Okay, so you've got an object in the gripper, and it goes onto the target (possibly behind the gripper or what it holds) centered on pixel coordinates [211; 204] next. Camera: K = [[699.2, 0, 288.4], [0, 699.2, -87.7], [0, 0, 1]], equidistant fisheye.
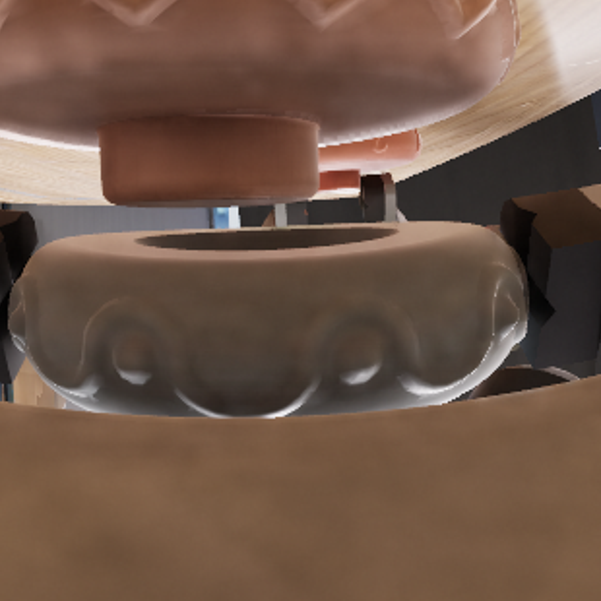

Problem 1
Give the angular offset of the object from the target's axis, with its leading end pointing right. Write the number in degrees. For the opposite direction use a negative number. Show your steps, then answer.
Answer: Leading end at [266, 238]
20 mm back along its center line: [273, 391]
If it were straight, that would be at [276, 393]
The difference has a component of 1.8 px left
At about 8.31 px/mm, that's 1.8 / 8.31 = 0.2 mm
Its back end leans asin(0.2 / 20) = 1° that way, so its leading end points right
Answer: 1
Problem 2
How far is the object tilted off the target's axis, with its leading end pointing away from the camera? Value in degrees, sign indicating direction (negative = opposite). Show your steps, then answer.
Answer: Leading end at [266, 238]
20 mm back along its center line: [273, 391]
If it were straight, that would be at [276, 393]
The difference has a component of 2.4 px away from the camera
At about 1.79 px/mm, that's 2.4 / 1.79 = 1.3 mm
Its back end leans asin(1.3 / 20) = 4° that way, so its leading end points toward the camera
Answer: -4
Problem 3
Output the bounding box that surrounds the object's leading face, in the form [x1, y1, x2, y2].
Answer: [35, 218, 496, 263]
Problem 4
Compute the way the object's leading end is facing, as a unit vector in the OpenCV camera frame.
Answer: [-0.05, -0.93, 0.38]
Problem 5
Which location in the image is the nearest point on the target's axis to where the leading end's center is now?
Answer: [212, 240]
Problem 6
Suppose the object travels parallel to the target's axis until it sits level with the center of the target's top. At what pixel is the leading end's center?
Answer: [264, 203]
